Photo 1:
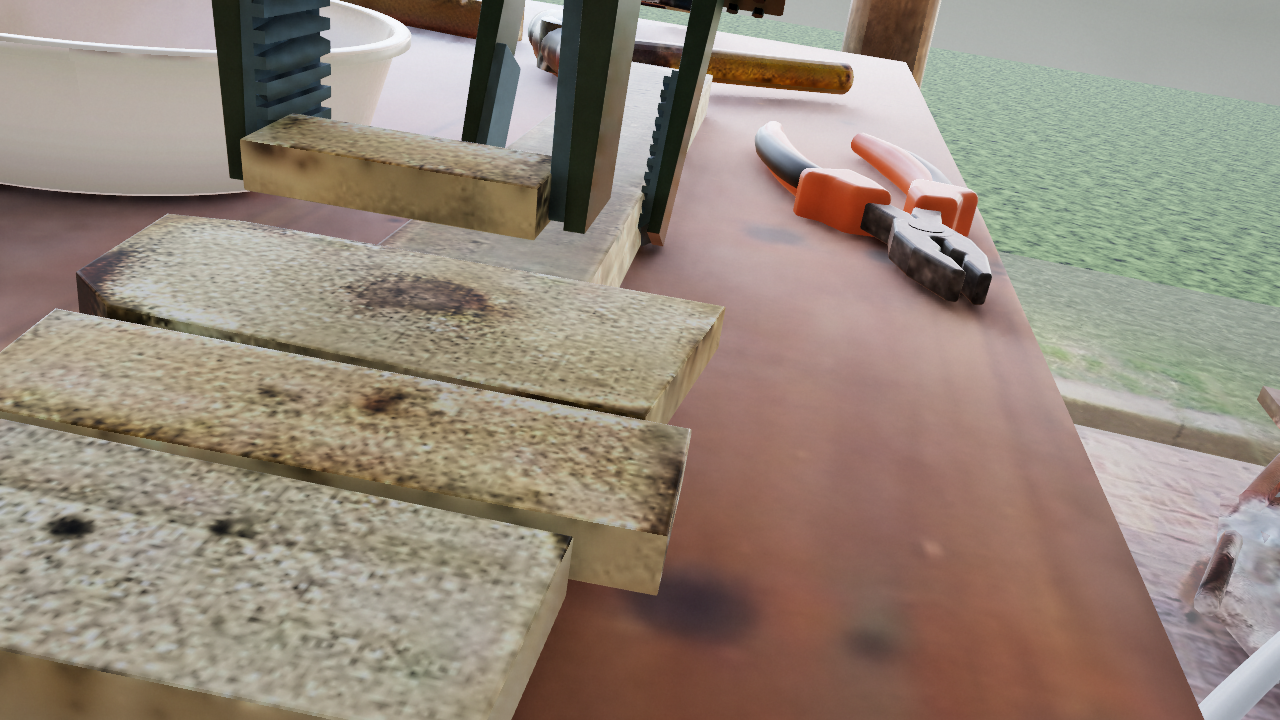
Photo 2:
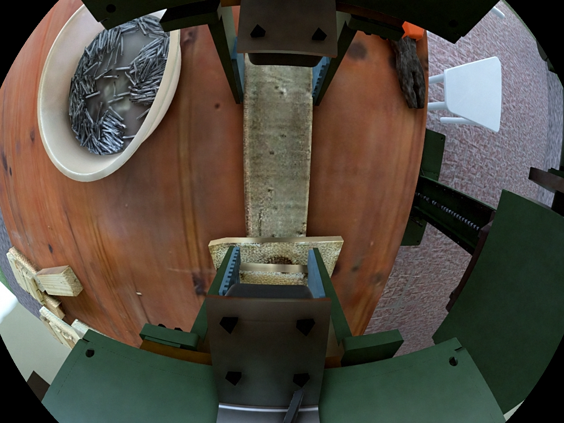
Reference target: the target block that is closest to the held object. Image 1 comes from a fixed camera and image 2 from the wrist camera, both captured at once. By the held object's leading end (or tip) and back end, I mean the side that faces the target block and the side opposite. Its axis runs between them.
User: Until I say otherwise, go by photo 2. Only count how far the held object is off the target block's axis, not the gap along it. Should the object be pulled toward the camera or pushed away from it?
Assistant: pushed
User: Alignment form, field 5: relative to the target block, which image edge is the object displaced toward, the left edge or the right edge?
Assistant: Left edge
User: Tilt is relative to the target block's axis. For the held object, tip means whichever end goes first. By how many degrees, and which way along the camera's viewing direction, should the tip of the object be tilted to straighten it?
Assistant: 5° away from the camera
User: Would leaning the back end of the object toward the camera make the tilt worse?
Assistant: No
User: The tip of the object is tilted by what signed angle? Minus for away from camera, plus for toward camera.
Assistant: +5°
